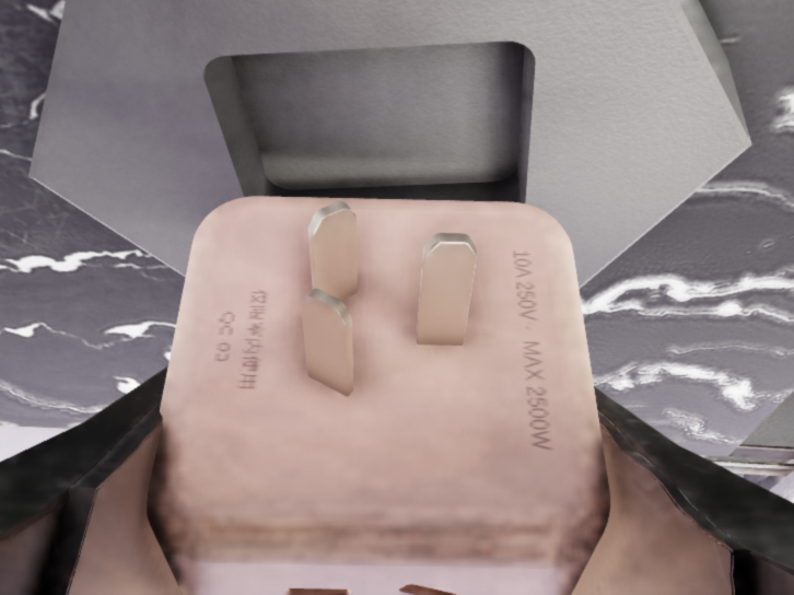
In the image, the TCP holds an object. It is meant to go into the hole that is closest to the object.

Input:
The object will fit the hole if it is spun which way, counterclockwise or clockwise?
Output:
counterclockwise
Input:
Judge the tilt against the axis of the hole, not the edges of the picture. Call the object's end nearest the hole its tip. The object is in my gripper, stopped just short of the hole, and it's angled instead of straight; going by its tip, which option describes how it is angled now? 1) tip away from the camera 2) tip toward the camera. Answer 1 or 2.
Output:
1
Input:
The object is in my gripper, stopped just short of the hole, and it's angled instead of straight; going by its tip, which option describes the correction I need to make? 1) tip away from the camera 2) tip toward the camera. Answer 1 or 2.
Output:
2
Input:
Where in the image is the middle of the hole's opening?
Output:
(380, 163)
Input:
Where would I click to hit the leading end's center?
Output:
(382, 298)
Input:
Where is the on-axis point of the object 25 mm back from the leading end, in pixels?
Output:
(379, 421)
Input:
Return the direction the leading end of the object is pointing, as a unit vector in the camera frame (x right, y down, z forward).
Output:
[0.01, -0.78, 0.62]
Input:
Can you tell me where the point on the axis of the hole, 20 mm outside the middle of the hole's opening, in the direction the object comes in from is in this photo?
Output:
(378, 244)
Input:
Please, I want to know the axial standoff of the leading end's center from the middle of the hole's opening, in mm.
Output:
31.5 mm
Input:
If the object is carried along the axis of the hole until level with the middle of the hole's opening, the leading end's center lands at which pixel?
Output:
(384, 165)
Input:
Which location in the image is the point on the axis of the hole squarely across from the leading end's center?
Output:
(376, 296)
